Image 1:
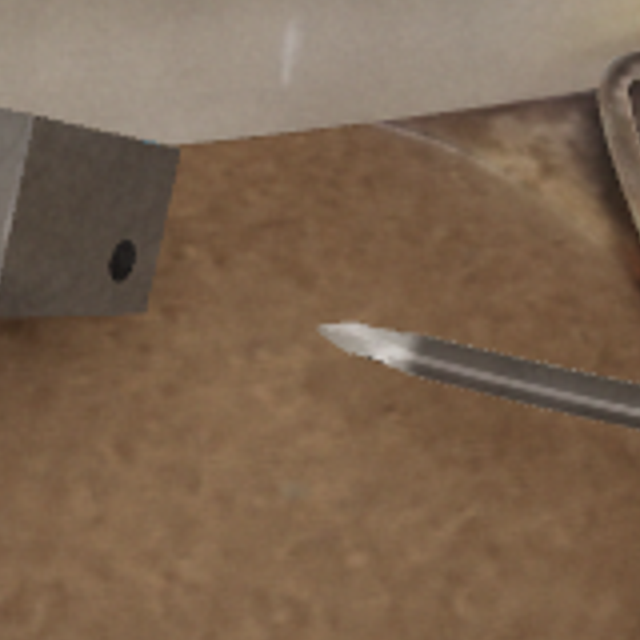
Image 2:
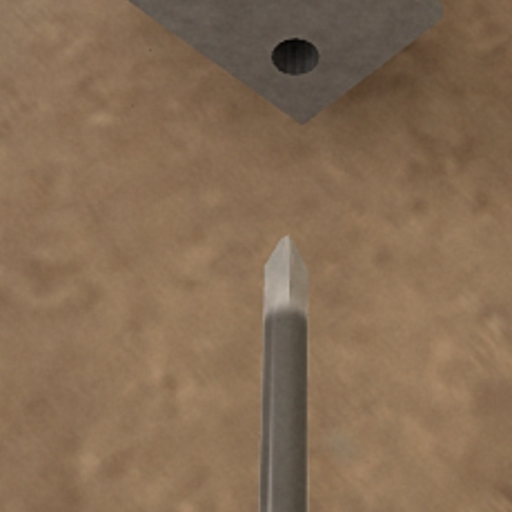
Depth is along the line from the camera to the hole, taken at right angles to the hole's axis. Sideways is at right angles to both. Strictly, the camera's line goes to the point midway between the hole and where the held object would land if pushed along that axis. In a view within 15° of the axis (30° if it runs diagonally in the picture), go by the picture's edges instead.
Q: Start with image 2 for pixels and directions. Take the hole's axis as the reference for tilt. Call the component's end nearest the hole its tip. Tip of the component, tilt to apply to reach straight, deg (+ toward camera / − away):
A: -2°

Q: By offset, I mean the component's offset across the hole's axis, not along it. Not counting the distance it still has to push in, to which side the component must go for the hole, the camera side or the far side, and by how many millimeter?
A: To the camera side, 2 mm.

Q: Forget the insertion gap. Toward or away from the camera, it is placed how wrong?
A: Too far away from the camera

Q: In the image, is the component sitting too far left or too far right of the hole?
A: Left

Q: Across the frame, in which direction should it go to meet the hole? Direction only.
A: right

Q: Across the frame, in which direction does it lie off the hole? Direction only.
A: left
